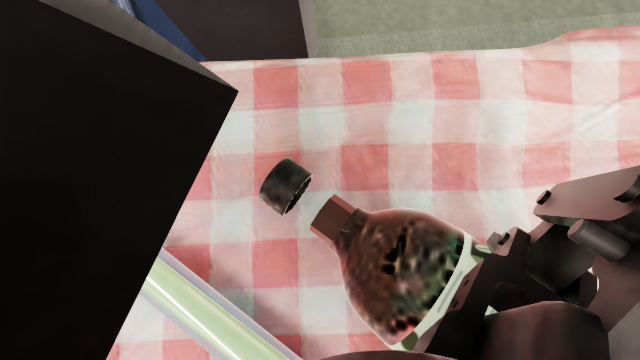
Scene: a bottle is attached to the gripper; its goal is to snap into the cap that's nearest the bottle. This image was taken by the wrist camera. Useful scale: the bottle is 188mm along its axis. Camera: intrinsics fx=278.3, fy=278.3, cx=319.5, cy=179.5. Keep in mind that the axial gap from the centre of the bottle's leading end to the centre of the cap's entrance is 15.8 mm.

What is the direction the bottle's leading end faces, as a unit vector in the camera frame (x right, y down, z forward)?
[-0.80, -0.56, 0.21]
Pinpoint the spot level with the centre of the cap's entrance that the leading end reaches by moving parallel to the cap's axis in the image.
[298, 195]
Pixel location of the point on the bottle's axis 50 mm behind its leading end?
[402, 270]
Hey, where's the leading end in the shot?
[322, 211]
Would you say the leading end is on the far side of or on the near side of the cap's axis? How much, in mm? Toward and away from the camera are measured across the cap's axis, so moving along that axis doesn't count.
Unclear from this view: probably between 15.0 mm to the near side and 3.0 mm to the far side. I'd look again from closer, or from another side.
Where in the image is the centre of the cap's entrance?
[298, 195]
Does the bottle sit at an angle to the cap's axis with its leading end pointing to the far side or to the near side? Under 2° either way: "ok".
Far side
